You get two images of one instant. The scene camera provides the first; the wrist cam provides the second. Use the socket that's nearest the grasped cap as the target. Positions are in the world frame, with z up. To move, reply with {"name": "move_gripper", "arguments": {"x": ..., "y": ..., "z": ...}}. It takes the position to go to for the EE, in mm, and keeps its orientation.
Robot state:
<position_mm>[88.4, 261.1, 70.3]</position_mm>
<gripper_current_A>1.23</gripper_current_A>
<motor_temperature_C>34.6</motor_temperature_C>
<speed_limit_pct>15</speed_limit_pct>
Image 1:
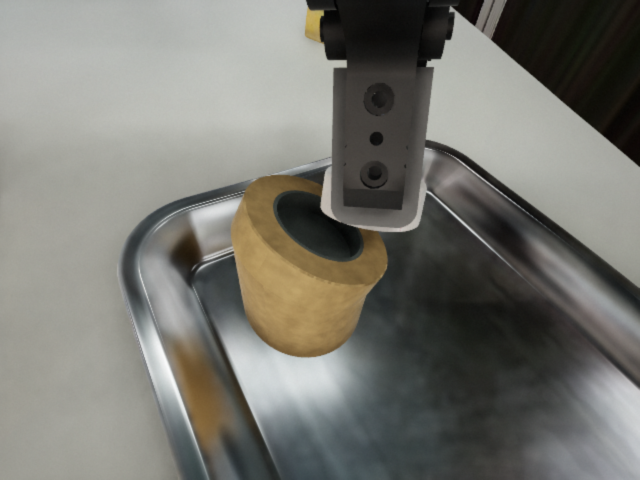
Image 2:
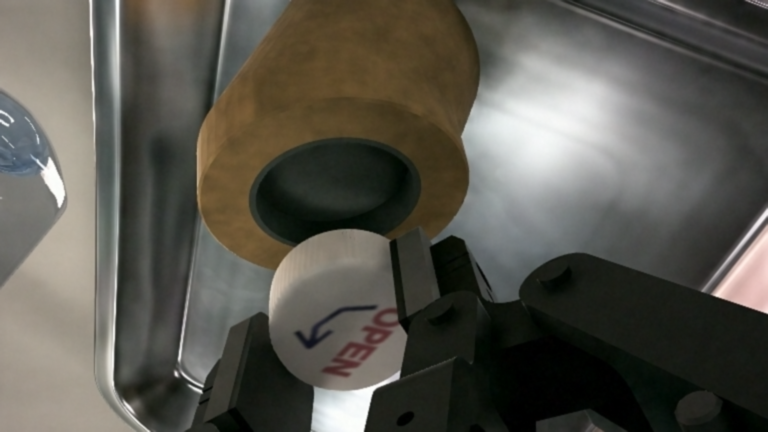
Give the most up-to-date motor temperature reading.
34.6 C
